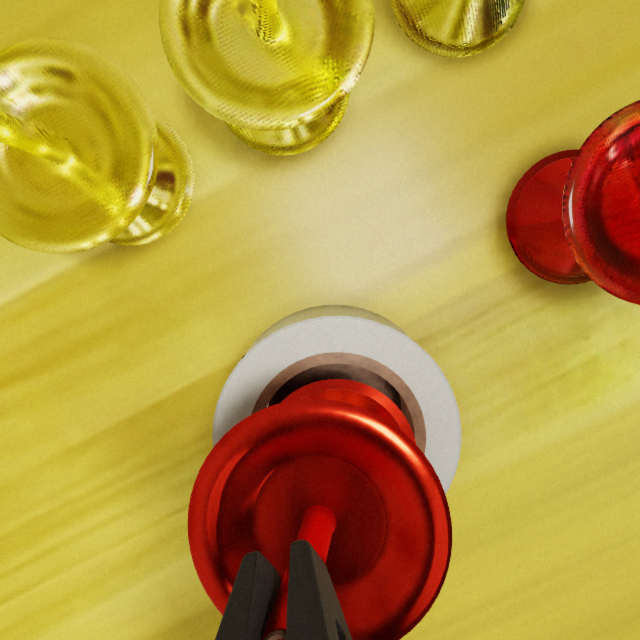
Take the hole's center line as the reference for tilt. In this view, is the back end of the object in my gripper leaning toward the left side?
Yes
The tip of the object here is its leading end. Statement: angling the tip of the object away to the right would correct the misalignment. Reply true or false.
false
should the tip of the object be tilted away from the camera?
no
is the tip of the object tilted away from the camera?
yes
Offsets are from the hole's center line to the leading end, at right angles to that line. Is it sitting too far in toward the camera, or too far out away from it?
Too far out away from it
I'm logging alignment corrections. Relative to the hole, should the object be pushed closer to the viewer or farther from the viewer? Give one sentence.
It should be pushed closer to the viewer.
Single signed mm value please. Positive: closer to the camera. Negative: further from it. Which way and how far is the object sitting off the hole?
-5
